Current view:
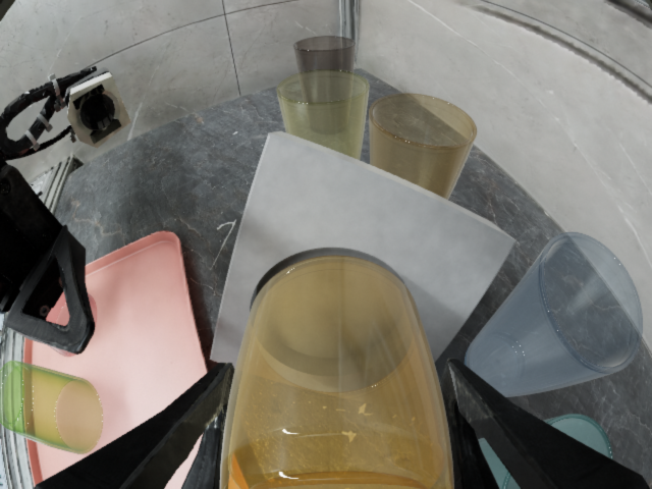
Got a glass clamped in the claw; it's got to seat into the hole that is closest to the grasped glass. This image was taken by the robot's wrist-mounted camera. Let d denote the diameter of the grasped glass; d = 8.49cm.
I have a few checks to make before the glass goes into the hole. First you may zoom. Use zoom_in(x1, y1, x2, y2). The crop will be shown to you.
zoom_in(70, 109, 450, 489)
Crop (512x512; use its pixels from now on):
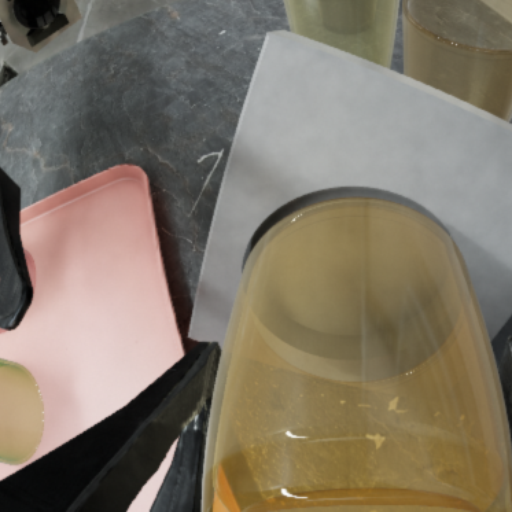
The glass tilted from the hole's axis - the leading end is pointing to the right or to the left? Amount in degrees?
0 degrees
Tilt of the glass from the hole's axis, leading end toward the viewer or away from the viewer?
away
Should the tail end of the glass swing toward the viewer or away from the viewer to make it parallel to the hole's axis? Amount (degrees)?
away, 7 degrees
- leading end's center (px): (355, 305)
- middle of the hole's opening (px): (351, 288)
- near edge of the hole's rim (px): (349, 186)
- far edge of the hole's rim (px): (353, 360)
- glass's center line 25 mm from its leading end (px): (356, 349)
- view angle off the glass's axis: 35 degrees
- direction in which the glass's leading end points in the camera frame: [0.01, -0.29, 0.96]
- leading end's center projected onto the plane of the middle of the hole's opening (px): (355, 288)
